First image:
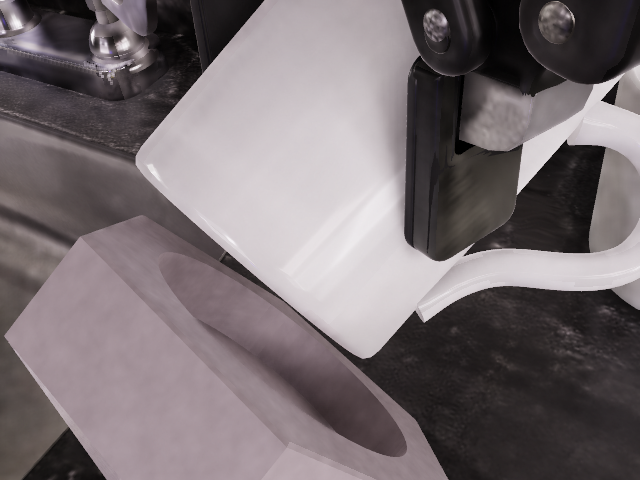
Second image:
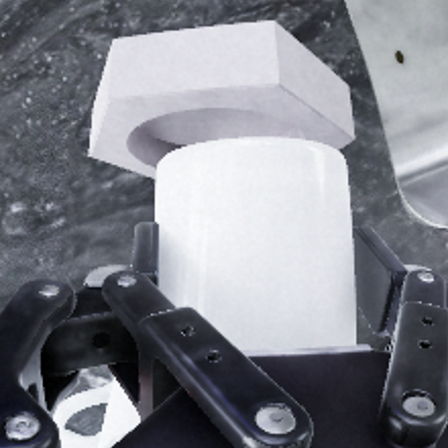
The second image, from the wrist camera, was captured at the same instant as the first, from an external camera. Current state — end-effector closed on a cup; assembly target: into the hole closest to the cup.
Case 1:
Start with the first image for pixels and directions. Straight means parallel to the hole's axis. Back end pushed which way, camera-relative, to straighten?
Toward the camera.

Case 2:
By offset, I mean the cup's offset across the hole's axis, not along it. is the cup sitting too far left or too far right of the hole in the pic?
too far left

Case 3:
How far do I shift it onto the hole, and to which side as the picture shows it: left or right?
17.7 mm to the right

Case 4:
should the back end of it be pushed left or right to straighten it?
left

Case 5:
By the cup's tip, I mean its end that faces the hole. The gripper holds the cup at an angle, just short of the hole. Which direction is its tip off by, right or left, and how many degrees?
Left, 2.5 degrees

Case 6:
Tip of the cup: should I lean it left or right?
Right.

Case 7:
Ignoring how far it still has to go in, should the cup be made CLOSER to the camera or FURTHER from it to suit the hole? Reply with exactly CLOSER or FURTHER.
FURTHER

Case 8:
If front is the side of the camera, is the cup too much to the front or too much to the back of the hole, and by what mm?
Too much to the front, 4.7 mm.
